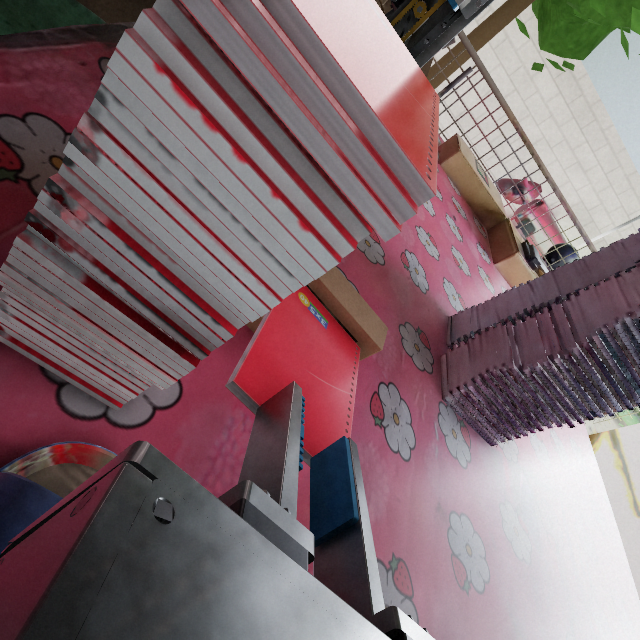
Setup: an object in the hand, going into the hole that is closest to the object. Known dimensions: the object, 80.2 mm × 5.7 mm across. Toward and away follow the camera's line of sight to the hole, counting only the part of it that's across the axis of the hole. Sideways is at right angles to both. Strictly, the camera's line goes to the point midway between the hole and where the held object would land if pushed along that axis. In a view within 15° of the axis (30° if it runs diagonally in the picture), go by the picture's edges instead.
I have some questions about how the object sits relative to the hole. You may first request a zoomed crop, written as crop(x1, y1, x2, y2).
crop(210, 200, 450, 440)
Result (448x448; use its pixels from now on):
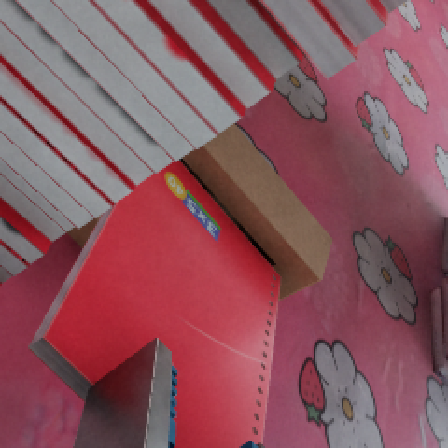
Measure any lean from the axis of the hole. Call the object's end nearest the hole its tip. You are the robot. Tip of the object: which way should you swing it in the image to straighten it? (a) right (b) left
a
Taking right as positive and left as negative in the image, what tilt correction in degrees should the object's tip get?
5.0°
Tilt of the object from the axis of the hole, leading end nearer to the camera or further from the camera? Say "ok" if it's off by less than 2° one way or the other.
further
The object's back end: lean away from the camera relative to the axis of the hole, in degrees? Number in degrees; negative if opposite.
-8.9
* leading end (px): (214, 210)
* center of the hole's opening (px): (202, 196)
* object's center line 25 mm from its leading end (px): (205, 242)
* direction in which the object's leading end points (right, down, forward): [0.15, -0.48, 0.86]
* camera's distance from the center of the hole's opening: 30.4 cm
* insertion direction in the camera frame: [0.29, -0.56, 0.78]
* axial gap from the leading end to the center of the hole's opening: 3.2 mm
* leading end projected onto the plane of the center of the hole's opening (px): (217, 206)
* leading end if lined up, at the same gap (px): (200, 200)
